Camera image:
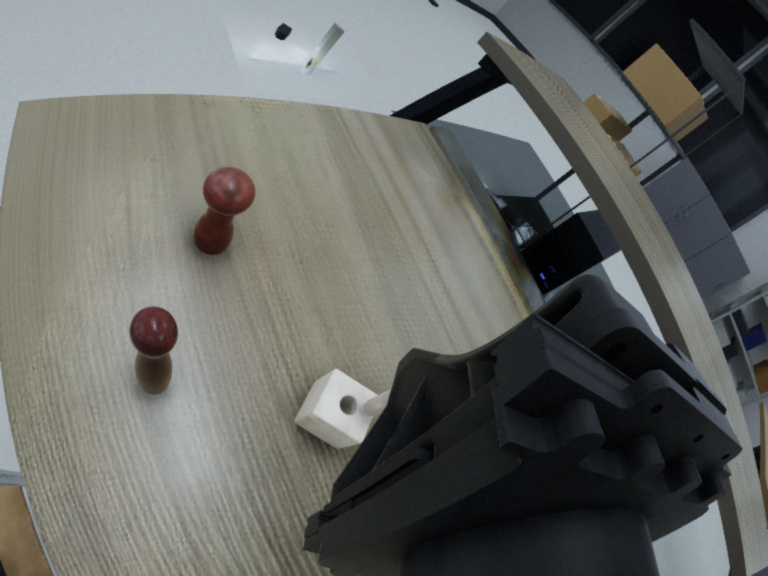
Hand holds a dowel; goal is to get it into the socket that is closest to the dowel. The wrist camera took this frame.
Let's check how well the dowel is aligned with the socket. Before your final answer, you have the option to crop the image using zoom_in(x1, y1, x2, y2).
zoom_in(310, 360, 410, 460)
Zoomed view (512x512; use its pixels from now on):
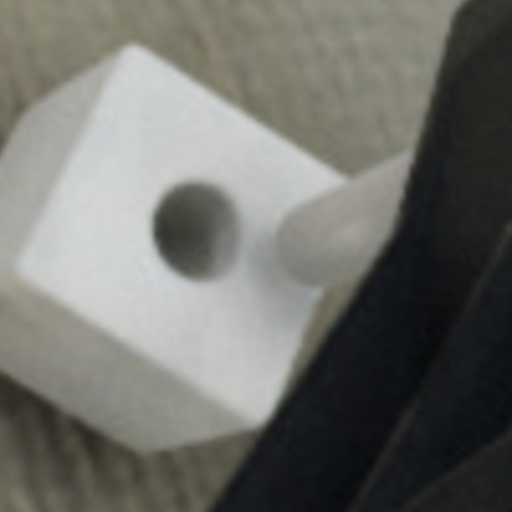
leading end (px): (313, 246)
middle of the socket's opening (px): (201, 230)
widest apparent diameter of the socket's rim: 104 px
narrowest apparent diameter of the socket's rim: 89 px
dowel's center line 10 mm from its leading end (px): (361, 225)
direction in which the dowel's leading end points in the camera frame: [-0.48, 0.45, 0.75]
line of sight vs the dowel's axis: 30 deg
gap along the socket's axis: 3 mm
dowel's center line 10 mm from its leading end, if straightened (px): (365, 226)
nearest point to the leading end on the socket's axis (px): (214, 224)
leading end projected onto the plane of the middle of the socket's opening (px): (298, 252)
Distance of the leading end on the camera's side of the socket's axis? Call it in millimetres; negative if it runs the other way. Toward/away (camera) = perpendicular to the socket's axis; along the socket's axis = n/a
-9
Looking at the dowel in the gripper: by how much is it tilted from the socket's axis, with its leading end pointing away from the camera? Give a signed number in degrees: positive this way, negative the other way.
2
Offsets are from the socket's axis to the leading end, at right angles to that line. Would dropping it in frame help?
No
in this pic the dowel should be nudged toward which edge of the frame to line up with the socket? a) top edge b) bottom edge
a
